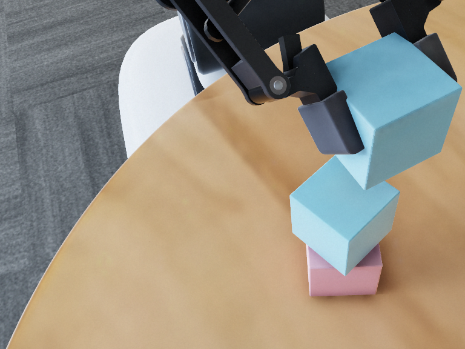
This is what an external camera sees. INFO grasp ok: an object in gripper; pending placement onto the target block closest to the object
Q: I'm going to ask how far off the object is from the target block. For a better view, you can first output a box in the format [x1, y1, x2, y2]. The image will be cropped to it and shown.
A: [195, 40, 465, 310]
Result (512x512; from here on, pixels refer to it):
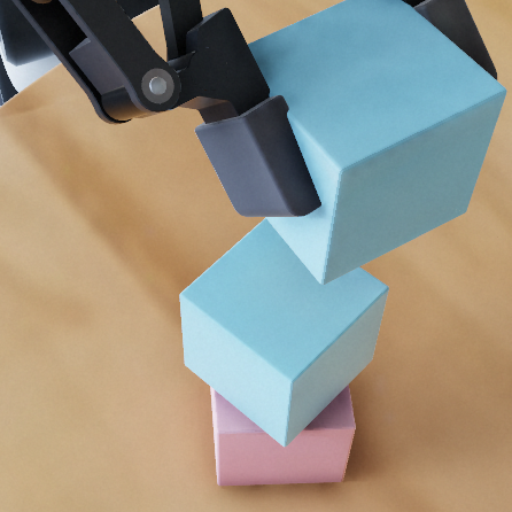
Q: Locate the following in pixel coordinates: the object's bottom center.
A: (343, 191)
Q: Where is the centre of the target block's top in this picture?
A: (283, 290)
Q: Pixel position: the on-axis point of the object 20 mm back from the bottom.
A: (356, 114)
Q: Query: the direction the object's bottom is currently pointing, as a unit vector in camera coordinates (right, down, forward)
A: [0.11, 0.58, 0.81]
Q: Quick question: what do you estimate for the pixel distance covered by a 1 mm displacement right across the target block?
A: 5.0
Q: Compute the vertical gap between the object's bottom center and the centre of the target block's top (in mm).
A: 29.5
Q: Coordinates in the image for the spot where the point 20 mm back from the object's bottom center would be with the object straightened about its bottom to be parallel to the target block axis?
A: (354, 114)
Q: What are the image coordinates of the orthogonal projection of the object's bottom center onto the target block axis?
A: (290, 200)
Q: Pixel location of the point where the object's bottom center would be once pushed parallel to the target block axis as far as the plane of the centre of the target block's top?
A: (329, 283)
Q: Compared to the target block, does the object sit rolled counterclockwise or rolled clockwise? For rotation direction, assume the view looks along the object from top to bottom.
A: Clockwise
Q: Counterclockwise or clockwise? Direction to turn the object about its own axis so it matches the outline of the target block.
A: Counterclockwise
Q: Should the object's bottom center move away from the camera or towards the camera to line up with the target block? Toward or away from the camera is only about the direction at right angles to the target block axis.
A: Towards
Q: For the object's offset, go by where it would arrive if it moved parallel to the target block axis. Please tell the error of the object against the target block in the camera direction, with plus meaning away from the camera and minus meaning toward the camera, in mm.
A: +3.0 mm
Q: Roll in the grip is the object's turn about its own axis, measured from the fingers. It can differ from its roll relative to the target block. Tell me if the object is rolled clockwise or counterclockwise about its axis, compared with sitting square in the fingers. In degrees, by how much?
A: 8° clockwise
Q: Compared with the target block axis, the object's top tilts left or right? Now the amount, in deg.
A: 1° right
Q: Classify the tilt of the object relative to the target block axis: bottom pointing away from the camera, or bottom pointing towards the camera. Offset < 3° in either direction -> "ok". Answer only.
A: ok
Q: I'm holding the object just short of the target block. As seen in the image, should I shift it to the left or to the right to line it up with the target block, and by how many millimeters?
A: To the left, 8.9 mm
